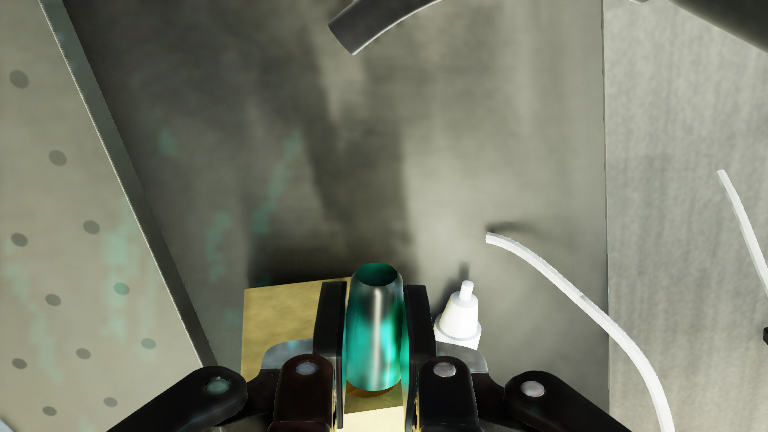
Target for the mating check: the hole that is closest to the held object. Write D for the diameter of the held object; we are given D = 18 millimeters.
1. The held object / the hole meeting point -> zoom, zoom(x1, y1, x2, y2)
zoom(290, 250, 470, 430)
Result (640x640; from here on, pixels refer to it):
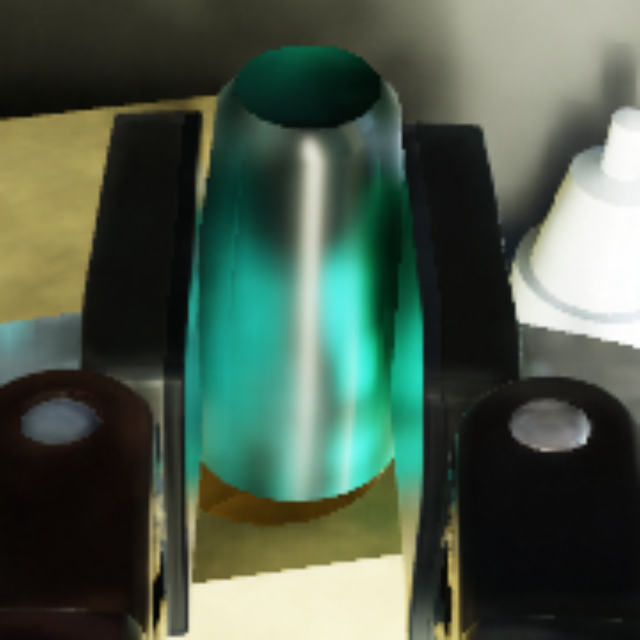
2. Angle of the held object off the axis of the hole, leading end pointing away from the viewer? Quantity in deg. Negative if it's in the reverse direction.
0
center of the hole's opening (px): [276, 439]
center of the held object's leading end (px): [296, 421]
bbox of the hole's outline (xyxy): [159, 360, 392, 525]
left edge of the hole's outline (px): [158, 445]
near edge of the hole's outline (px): [279, 526]
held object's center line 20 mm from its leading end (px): [297, 232]
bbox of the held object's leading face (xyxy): [189, 348, 403, 500]
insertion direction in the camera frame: [0.02, 0.87, 0.50]
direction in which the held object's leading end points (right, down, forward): [-0.01, 0.86, 0.51]
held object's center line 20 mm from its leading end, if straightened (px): [288, 231]
